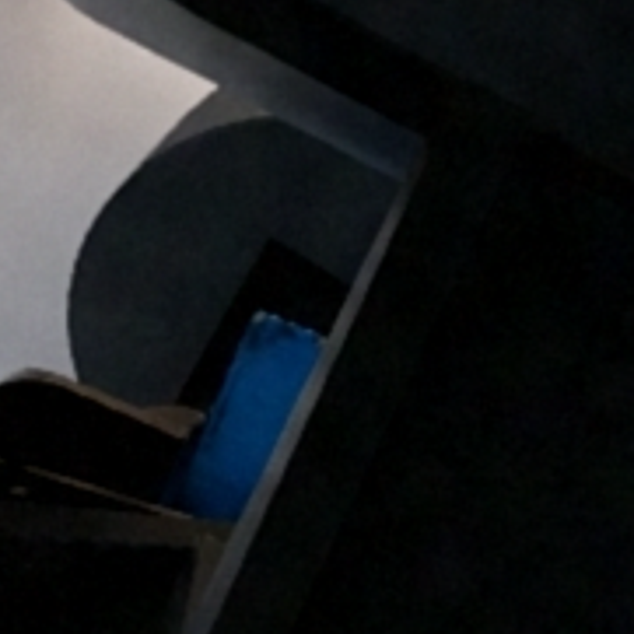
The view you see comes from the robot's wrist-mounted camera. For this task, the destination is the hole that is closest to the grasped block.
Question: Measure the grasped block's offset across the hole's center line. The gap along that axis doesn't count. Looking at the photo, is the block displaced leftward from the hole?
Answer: No
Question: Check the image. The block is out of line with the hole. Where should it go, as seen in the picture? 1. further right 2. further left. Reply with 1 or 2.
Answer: 2
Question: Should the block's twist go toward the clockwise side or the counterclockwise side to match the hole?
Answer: clockwise
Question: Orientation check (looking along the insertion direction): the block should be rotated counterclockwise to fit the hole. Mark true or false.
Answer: False
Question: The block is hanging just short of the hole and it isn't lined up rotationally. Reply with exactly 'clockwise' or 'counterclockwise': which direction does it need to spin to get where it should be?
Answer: clockwise
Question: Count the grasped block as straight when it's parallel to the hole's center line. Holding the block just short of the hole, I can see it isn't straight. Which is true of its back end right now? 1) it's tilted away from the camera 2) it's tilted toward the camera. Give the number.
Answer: 1
